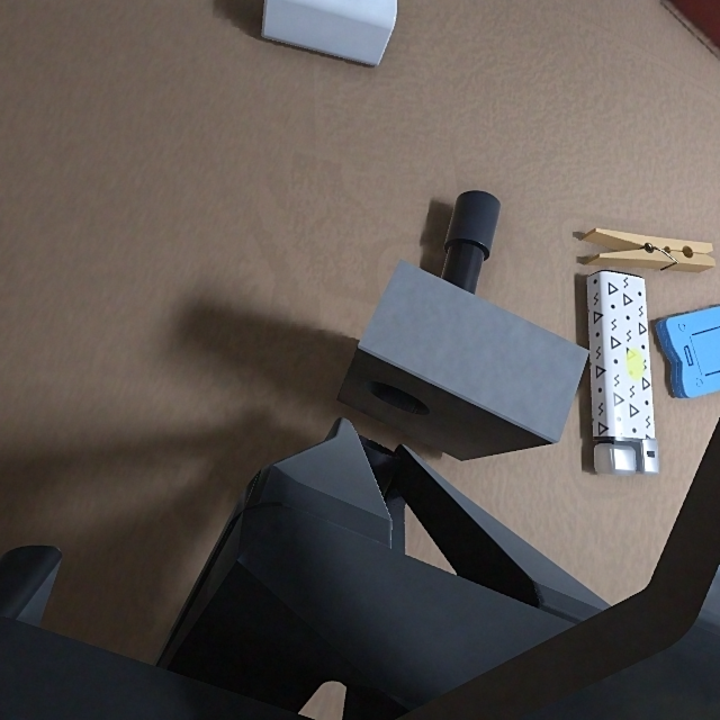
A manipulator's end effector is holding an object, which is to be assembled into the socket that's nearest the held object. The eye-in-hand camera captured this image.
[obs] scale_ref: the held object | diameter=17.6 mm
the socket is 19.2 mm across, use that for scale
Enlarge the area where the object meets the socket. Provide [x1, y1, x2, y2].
[320, 340, 460, 480]
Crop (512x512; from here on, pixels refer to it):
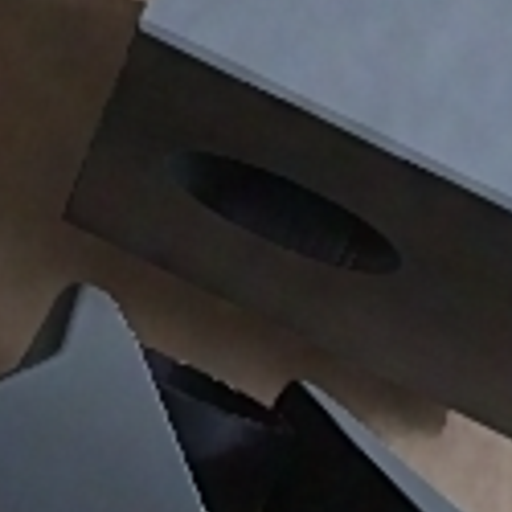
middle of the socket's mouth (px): (281, 213)
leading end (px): (194, 382)
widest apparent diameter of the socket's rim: 260 px
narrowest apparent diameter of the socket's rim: 65 px
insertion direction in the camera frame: [0.42, -0.86, 0.29]
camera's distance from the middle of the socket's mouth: 13.2 cm
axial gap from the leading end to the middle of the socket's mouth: 13 mm
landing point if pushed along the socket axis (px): (260, 238)
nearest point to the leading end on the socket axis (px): (211, 368)
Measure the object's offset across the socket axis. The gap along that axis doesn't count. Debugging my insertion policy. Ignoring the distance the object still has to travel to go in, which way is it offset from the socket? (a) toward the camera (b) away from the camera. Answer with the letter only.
b
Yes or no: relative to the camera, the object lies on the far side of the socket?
Yes
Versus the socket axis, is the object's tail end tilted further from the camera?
yes
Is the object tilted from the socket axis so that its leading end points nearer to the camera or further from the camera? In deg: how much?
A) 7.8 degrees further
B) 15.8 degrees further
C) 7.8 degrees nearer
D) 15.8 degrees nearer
D
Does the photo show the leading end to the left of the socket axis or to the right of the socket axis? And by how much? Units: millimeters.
1 mm left
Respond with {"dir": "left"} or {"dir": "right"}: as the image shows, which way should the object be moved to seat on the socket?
{"dir": "right"}
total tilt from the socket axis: 15.8 degrees
